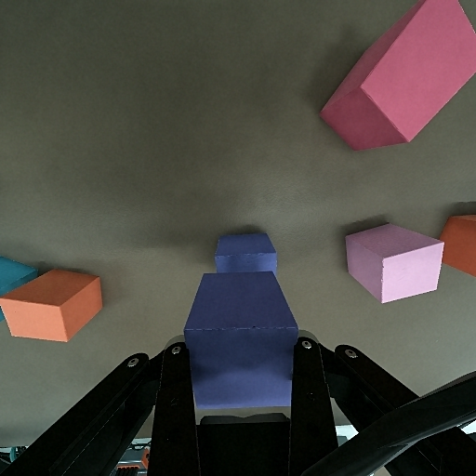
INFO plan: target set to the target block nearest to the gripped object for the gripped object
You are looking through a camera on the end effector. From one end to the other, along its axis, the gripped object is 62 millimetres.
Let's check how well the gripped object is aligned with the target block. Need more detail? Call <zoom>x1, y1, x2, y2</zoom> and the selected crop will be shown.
<zoom>140, 170, 350, 380</zoom>
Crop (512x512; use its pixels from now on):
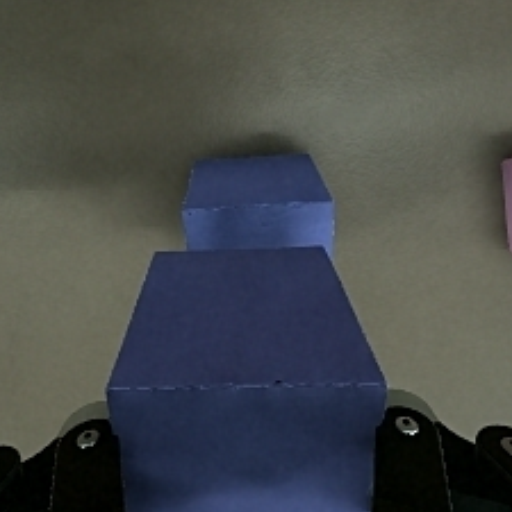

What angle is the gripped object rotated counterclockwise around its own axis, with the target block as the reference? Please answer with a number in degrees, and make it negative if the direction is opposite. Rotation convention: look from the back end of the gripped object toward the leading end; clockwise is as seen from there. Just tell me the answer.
-1

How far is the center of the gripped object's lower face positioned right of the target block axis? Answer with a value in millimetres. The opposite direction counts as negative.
-9.2

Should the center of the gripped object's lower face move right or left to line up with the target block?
right

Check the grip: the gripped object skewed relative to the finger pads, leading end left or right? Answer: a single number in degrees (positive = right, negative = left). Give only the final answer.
-1

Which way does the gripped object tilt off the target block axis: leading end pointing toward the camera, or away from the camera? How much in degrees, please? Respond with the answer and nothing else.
away, 7°

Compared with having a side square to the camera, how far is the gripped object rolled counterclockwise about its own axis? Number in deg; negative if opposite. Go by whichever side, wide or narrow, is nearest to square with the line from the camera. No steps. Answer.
1

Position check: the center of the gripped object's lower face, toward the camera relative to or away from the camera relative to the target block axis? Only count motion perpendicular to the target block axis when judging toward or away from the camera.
away
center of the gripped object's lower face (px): (242, 318)
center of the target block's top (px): (261, 269)
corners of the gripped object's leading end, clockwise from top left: (153, 250), (323, 242), (322, 378), (169, 386)
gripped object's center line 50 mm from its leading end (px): (248, 444)
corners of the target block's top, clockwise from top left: (180, 211), (335, 200), (331, 319), (196, 328)
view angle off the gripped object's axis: 37°
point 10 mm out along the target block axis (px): (263, 284)
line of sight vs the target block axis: 37°
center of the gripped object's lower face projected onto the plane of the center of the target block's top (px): (240, 277)
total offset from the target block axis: 9.8 mm
